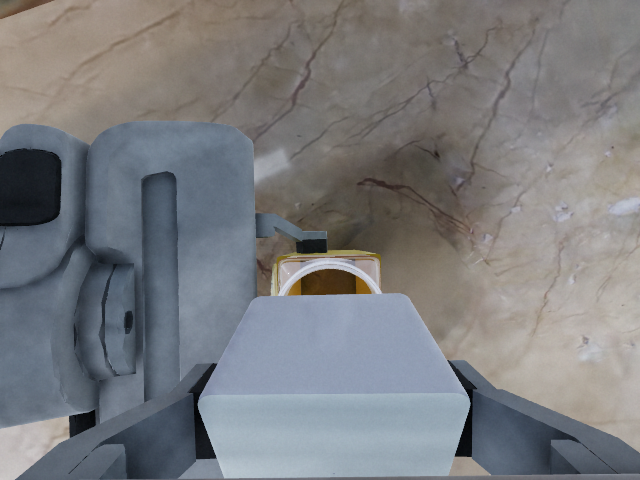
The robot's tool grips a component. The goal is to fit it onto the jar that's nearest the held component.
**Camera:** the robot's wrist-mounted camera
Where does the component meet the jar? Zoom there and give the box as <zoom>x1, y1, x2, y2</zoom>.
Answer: <zoom>180, 130, 530, 480</zoom>
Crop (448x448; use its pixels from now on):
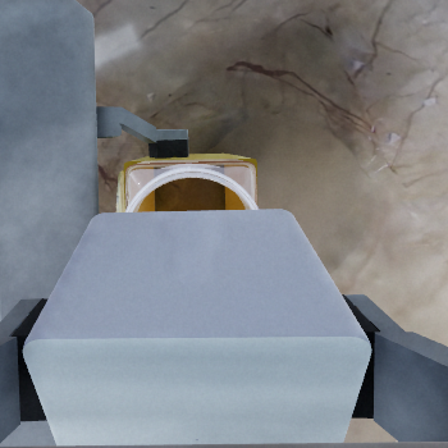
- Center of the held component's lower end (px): [193, 285]
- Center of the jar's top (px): [193, 246]
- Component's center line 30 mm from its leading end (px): [196, 410]
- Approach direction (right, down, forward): [0.02, 0.02, 1.00]
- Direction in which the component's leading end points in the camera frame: [0.02, -0.42, 0.91]
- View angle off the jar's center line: 17 degrees
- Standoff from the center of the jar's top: 15.1 mm
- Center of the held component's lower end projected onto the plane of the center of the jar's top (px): [192, 266]
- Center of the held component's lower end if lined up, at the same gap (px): [194, 262]
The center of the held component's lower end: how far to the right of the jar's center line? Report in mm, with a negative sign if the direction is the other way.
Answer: -0.5
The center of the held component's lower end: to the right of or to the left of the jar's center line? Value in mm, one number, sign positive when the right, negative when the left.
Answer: -0.5
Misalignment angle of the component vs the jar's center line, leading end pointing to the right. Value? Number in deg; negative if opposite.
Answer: 1
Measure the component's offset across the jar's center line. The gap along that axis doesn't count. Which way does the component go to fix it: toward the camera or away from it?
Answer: Toward the camera, 6.3 mm.
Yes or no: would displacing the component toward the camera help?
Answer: Yes
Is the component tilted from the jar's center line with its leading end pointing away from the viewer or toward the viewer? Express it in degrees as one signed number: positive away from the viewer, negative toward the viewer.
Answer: -26
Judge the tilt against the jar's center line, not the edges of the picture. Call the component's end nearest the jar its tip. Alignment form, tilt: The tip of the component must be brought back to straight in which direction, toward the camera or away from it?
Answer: The tip must be brought back 26° away from the camera.
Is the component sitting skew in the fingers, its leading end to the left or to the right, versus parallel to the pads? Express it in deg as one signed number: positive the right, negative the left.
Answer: 1
